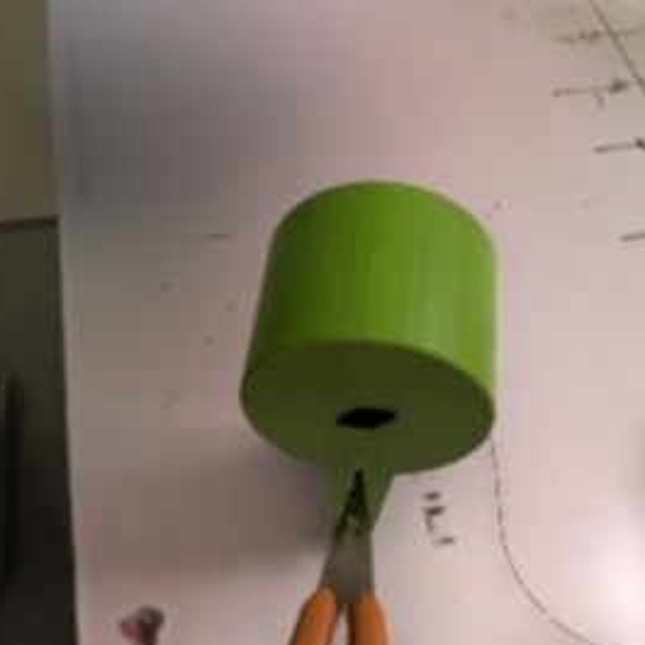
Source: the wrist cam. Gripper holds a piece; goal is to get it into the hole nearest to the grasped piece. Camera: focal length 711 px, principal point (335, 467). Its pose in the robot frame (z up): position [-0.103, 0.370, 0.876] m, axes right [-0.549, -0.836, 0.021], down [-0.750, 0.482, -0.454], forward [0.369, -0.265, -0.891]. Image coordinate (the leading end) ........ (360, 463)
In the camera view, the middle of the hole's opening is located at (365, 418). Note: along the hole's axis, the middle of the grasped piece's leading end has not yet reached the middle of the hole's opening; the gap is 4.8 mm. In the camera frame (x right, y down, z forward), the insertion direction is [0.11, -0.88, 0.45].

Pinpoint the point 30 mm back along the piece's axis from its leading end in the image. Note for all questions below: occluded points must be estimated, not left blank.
(342, 619)
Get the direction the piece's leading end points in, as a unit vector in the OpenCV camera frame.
[0.11, -0.83, 0.55]
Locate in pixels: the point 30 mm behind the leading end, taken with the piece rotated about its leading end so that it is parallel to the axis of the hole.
(343, 625)
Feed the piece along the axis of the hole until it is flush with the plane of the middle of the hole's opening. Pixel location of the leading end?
(362, 441)
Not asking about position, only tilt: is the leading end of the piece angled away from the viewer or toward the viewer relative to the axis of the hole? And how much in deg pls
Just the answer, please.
Away, 7 deg
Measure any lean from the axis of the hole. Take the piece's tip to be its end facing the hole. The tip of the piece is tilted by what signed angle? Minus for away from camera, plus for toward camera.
-7°
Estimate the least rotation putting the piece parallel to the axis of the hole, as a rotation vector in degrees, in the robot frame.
[-4, -5, 0]
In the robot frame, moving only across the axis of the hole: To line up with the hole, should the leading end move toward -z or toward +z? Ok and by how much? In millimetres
+z, 8.1 mm
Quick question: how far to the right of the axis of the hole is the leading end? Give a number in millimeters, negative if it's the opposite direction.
-0.1
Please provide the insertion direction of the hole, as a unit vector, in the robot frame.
[0.77, -0.64, 0.00]
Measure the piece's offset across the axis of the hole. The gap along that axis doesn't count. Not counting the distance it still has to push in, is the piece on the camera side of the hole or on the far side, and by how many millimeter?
On the far side, 8.1 mm.
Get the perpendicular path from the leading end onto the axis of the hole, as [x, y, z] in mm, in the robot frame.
[0.0, 0.0, 8.1]
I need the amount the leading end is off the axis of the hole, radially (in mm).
8.1 mm
